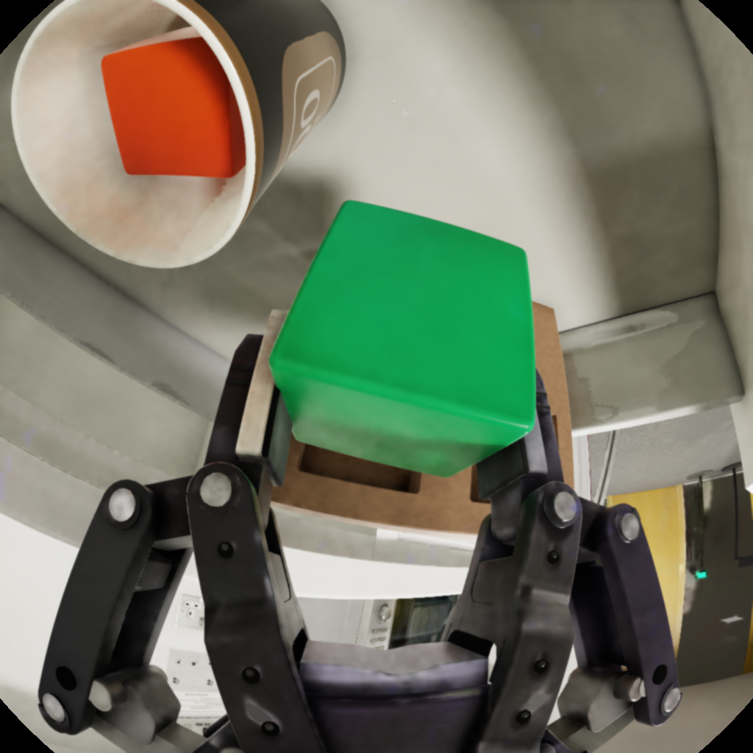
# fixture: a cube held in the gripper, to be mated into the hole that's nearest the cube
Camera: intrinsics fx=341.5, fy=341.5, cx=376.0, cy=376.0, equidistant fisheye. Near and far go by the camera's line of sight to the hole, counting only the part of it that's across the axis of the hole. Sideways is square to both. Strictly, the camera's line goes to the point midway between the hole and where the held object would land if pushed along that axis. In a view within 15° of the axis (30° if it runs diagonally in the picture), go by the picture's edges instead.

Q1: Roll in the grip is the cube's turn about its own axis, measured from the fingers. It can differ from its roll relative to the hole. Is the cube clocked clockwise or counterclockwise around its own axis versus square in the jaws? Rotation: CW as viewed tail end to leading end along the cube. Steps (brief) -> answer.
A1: Across its leading end, its midline runs from [316, 370] to [459, 407]
Square in the fingers, that would run from [313, 381] to [460, 395]
So it's rolled about 10° clockwise
Answer: clockwise
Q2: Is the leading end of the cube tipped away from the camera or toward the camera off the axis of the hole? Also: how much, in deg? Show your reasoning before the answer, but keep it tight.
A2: If it were straight, the cube would be seen about 28° from end-on
It's seen about 26° from end-on
Its tail end leans 28 - 26 = 2° toward the camera, so its leading end points away from the camera
Answer: away, 2°
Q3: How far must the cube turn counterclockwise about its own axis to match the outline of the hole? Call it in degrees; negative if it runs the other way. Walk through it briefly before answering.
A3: Across its leading end, its midline runs from [316, 370] to [459, 407]
Matched to the hole, that would run from [314, 374] to [460, 402]
So it's rolled about 3° clockwise
Answer: 3
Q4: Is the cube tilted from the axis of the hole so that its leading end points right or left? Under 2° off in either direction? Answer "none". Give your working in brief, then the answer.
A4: Leading end at [388, 388]
30 mm back along its center line: [407, 339]
If it were straight, that would be at [414, 337]
The difference has a component of 6.0 px left
At about 4.03 px/mm, that's 6.0 / 4.03 = 1.5 mm
Its tail end leans asin(1.5 / 30) = 3° that way, so its leading end points right
Answer: right
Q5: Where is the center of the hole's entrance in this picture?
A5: [368, 424]
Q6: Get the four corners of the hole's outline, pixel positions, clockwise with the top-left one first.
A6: [323, 360], [430, 385], [419, 494], [295, 470]
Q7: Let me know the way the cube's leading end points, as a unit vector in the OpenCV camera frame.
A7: [-0.12, 0.44, 0.89]
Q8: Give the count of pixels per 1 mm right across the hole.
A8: 2.4
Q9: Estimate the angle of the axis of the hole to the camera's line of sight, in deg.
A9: 22°
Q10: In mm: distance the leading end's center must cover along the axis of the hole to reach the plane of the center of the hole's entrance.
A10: 36.1 mm
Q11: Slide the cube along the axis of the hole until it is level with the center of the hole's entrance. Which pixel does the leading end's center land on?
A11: [370, 425]
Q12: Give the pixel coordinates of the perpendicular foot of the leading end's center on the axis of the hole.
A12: [387, 388]
